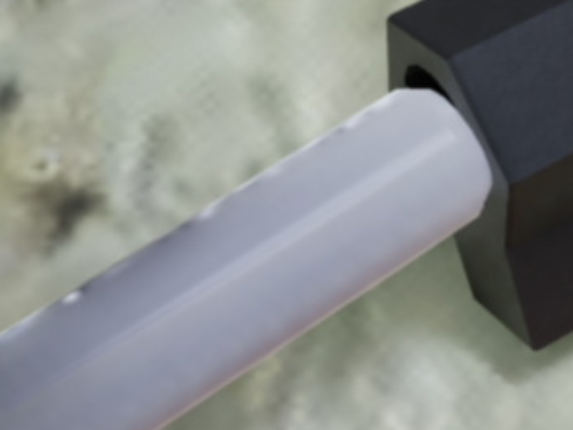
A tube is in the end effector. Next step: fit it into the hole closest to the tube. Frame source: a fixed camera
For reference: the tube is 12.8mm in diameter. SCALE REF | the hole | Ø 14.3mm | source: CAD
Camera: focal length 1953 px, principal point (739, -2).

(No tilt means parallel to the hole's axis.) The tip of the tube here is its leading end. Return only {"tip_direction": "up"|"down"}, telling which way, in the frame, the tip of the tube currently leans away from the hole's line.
{"tip_direction": "up"}

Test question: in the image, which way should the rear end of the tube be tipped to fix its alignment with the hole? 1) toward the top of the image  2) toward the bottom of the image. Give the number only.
1

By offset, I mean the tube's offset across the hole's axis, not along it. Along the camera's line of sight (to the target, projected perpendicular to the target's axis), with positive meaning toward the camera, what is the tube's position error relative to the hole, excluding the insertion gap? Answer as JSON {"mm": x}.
{"mm": 7.2}

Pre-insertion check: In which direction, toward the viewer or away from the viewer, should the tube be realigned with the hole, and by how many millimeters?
Away from the viewer, 7.2 mm

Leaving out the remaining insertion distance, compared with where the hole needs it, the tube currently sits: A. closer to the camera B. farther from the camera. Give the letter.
A
